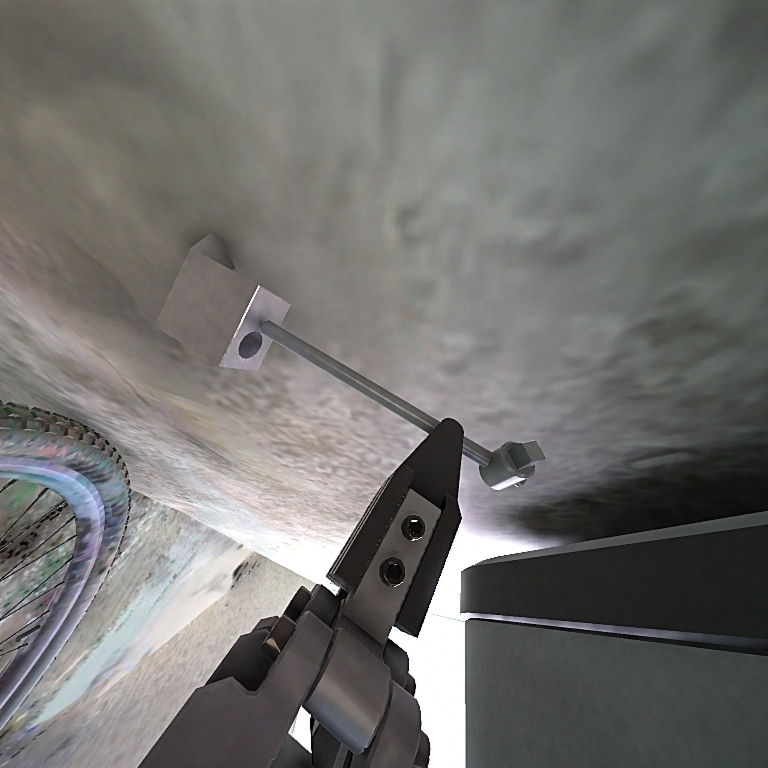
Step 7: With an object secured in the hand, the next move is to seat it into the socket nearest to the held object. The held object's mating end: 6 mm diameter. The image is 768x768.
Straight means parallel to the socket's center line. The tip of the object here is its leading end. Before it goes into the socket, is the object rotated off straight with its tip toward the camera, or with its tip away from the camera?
It's rotated with its tip toward the camera.
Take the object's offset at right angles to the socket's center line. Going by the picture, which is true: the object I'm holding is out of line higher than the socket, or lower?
higher
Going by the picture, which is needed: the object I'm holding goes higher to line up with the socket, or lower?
lower
